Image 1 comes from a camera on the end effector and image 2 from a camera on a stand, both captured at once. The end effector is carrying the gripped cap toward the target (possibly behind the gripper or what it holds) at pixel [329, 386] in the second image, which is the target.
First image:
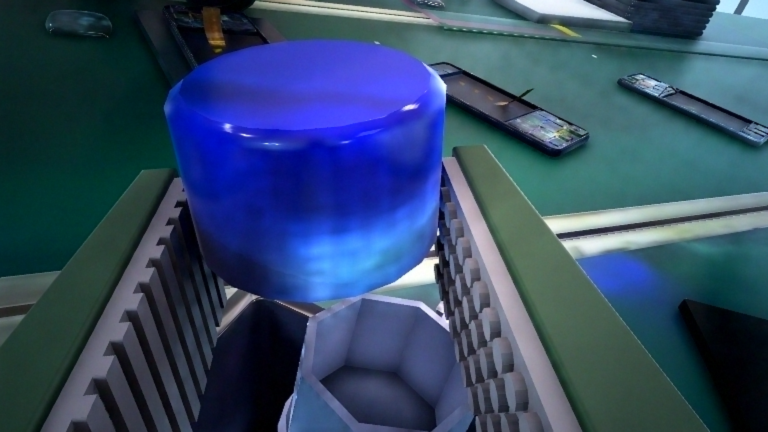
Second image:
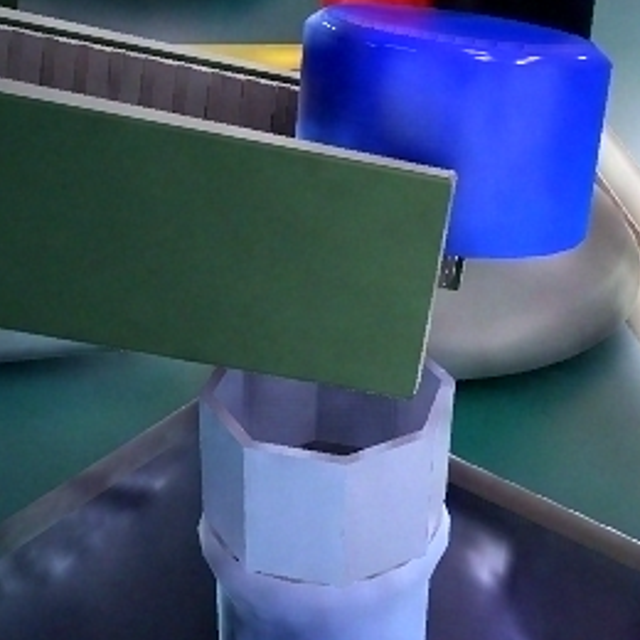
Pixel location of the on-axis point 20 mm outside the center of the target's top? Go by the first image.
(427, 257)
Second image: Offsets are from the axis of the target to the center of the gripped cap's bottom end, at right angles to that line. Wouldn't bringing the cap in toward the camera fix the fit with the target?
Yes
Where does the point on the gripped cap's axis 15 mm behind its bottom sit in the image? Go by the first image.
(312, 125)
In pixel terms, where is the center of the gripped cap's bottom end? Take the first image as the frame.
(320, 220)
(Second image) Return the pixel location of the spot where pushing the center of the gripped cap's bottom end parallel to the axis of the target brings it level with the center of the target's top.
(432, 334)
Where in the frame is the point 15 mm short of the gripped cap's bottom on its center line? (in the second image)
(455, 86)
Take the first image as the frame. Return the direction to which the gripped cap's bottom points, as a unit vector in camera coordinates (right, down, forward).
[0.01, 0.82, 0.57]
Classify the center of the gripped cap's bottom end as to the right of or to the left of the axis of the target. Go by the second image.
right
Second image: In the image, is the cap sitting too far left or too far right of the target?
Right
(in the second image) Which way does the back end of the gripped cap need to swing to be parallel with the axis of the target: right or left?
left
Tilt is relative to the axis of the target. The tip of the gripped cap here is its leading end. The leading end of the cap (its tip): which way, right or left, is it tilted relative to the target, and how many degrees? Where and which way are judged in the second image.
Left, 3°
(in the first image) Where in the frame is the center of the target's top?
(393, 357)
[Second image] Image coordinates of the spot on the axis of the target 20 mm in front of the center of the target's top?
(332, 232)
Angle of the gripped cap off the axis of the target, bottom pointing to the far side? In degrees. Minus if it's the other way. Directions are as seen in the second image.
-13
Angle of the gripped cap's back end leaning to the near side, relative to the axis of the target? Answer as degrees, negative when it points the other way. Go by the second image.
-13
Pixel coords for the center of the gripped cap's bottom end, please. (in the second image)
(440, 214)
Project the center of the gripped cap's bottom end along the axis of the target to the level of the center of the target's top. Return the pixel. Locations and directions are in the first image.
(304, 302)
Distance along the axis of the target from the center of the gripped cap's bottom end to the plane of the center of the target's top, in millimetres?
16.6 mm
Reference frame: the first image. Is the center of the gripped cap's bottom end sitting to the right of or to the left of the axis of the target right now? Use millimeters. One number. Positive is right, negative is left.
-15.7
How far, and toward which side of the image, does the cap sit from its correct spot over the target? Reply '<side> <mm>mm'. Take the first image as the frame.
left 15.7mm
